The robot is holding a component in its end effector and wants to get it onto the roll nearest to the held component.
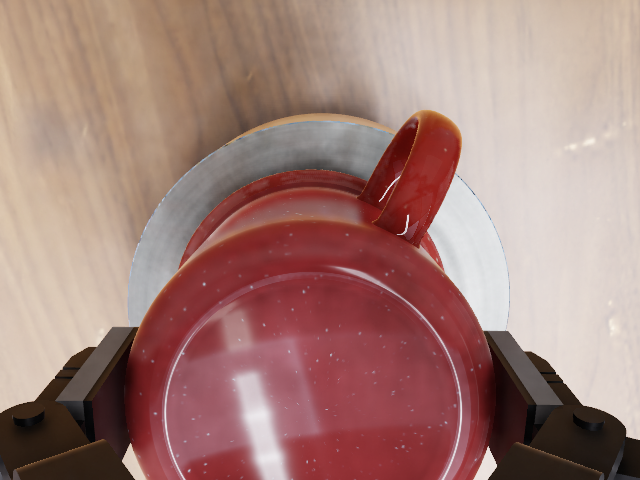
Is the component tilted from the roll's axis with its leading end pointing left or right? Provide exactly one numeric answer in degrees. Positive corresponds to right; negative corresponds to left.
-1
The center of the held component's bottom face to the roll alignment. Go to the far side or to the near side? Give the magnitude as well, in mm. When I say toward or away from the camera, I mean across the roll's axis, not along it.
10.5 mm to the far side
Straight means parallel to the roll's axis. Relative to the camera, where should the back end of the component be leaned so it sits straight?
Away from the camera
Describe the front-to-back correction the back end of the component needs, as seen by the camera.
Leaning away from the camera
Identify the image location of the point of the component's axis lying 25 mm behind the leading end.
x=311, y=330
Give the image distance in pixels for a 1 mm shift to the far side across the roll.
2.6
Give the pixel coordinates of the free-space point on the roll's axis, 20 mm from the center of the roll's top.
x=317, y=340
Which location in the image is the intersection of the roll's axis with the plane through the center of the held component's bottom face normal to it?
x=317, y=335
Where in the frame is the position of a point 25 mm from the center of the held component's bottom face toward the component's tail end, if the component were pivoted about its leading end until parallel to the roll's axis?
x=309, y=336
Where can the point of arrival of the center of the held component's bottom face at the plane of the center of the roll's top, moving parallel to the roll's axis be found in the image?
x=312, y=289
